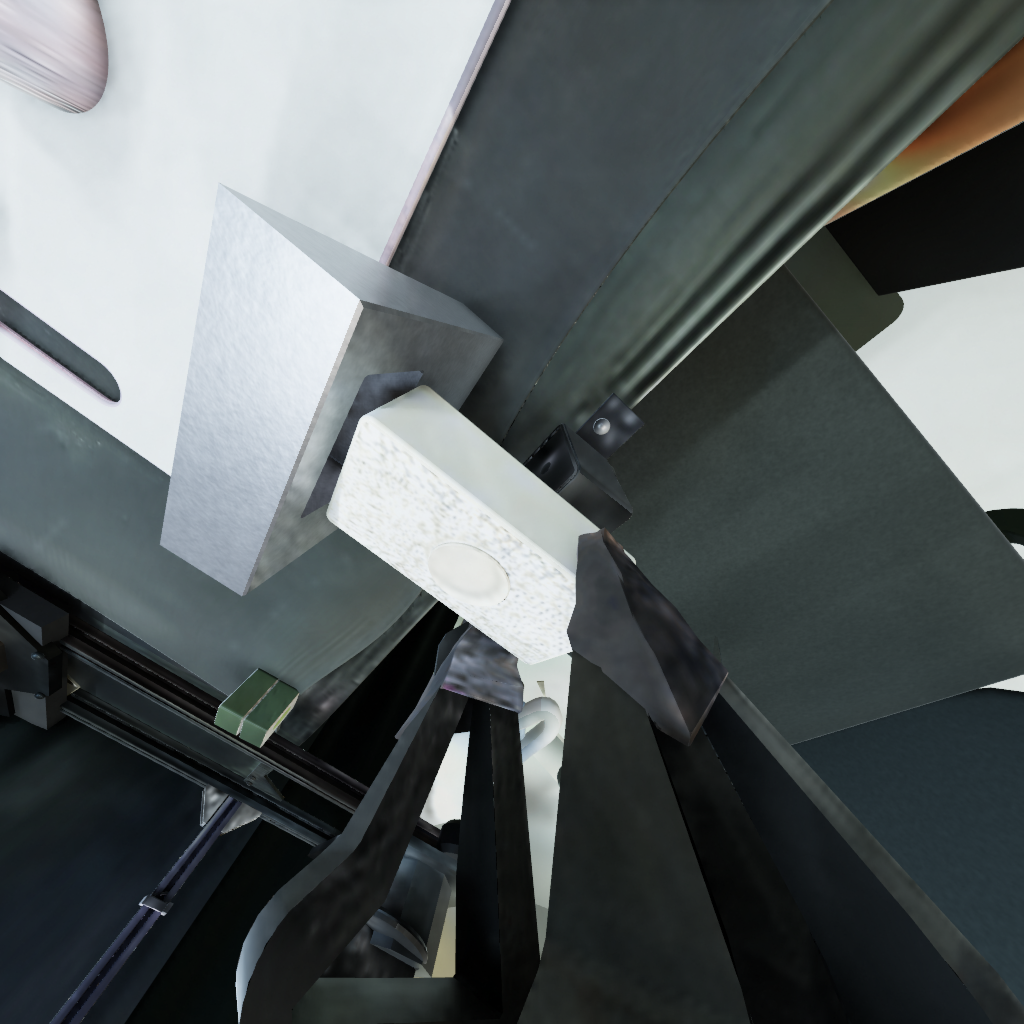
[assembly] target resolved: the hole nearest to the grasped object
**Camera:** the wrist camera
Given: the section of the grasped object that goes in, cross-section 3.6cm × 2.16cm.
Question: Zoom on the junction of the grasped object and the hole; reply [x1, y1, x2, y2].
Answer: [180, 280, 660, 760]
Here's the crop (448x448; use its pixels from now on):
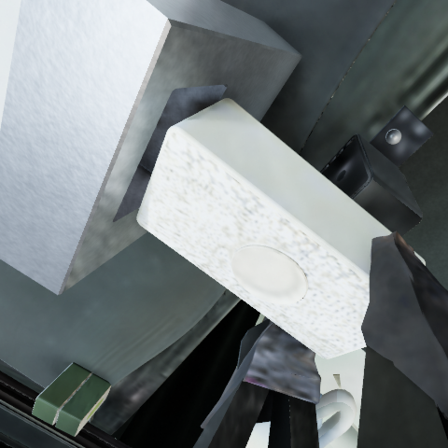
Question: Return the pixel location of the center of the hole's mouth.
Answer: (171, 151)
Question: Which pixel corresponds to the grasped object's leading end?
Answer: (178, 159)
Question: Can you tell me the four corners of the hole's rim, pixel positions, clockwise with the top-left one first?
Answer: (173, 88), (228, 84), (171, 188), (111, 223)
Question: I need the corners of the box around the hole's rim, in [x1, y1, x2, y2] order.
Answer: [111, 84, 228, 223]
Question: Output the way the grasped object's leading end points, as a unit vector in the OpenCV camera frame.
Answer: [-0.77, -0.61, -0.17]
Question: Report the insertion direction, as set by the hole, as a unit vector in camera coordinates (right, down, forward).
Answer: [-0.78, -0.61, -0.14]
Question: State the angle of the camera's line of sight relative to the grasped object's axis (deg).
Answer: 75
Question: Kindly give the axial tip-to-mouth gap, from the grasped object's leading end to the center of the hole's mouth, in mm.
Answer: 3.3
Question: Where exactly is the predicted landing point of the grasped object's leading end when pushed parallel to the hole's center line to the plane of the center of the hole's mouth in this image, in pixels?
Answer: (166, 151)
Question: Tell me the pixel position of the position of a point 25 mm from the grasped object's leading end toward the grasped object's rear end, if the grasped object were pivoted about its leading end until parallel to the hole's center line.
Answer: (257, 219)
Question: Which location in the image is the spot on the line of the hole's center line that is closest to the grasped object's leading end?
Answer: (182, 159)
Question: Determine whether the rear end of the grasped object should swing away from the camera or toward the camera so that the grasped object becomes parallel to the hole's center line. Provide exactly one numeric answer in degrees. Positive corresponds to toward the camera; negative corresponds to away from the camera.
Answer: 1
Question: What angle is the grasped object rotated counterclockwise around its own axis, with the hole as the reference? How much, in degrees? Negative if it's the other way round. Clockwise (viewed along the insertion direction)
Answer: 13
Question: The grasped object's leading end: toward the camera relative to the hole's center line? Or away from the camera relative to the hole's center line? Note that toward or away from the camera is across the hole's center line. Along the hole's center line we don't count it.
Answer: toward
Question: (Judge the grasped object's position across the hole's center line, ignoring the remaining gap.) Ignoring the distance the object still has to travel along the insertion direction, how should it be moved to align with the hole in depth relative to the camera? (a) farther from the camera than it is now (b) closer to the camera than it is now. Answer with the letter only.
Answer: a
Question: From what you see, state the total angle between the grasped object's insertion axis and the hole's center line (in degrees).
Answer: 1
